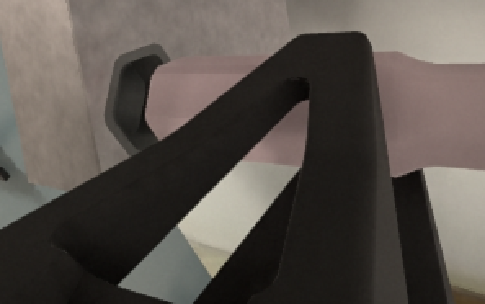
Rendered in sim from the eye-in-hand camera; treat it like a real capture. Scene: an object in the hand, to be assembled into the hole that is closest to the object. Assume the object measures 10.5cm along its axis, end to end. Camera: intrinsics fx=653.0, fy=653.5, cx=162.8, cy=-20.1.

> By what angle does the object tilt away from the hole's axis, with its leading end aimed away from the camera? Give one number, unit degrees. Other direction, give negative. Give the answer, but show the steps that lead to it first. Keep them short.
Leading end at (173, 104)
50 mm back along its center line: (378, 111)
If it were straight, that would be at (374, 116)
The difference has a component of 3.7 px away from the camera
At about 2.51 px/mm, that's 3.7 / 2.51 = 1.5 mm
Its rear end leans asin(1.5 / 50) = 2° that way, so its leading end points toward the camera
=> -2

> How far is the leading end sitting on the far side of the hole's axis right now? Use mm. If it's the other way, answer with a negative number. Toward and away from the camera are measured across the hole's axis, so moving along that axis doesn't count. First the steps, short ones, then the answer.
Leading end at (173, 104), hole at (147, 101)
Gap along the axis ≈ 21.6 mm
Pushed straight in, it lands at (112, 100)
Its miss has a component of 35.0 px toward the camera
Scale that way ≈ 2.74 px/mm
Offset = 35.0 / 2.74 = 12.8 mm
=> -12.8

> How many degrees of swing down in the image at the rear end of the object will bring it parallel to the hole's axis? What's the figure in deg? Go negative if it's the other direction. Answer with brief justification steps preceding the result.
Leading end at (173, 104)
50 mm back along its center line: (378, 111)
If it were straight, that would be at (374, 116)
The difference has a component of 5.0 px up in the image
At about 5.56 px/mm, that's 5.0 / 5.56 = 0.9 mm
Its rear end leans asin(0.9 / 50) = 1° that way, so its leading end points down in the image
=> 1
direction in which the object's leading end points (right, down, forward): [-0.74, 0.10, 0.66]
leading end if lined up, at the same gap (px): (208, 104)
